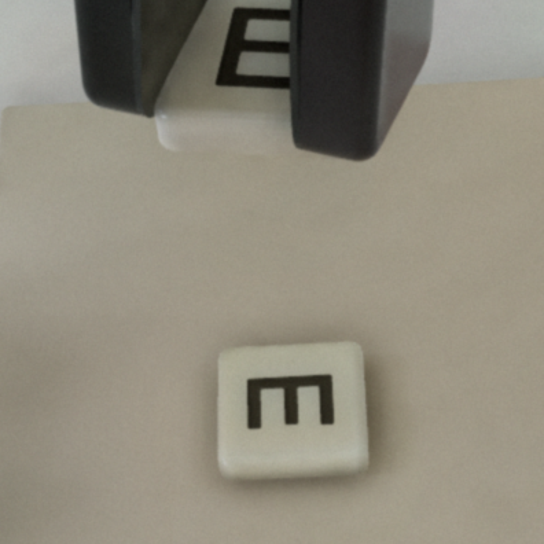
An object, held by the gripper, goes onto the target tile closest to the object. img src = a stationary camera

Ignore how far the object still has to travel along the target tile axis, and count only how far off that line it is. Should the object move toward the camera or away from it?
away

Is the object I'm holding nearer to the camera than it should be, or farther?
It's nearer than it should be.

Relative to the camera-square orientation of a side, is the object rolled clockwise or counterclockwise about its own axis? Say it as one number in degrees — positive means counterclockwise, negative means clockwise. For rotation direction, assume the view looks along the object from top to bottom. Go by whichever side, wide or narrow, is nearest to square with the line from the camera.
-13

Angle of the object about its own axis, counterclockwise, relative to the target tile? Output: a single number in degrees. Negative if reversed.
-10

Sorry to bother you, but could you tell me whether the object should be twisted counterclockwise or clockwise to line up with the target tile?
Counterclockwise

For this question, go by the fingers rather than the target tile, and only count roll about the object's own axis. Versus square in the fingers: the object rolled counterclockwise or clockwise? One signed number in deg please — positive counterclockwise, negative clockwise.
+10

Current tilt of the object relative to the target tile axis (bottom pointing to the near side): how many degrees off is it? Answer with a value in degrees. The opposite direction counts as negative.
0
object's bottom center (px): [268, 86]
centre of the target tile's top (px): [291, 399]
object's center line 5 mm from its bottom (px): [264, 48]
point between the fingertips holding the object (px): [263, 81]
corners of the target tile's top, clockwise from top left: [217, 344], [362, 336], [369, 457], [216, 465]
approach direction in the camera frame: [0.09, 0.57, 0.82]
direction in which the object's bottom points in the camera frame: [0.10, 0.56, 0.82]
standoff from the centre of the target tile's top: 58.7 mm
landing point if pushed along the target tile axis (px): [298, 423]
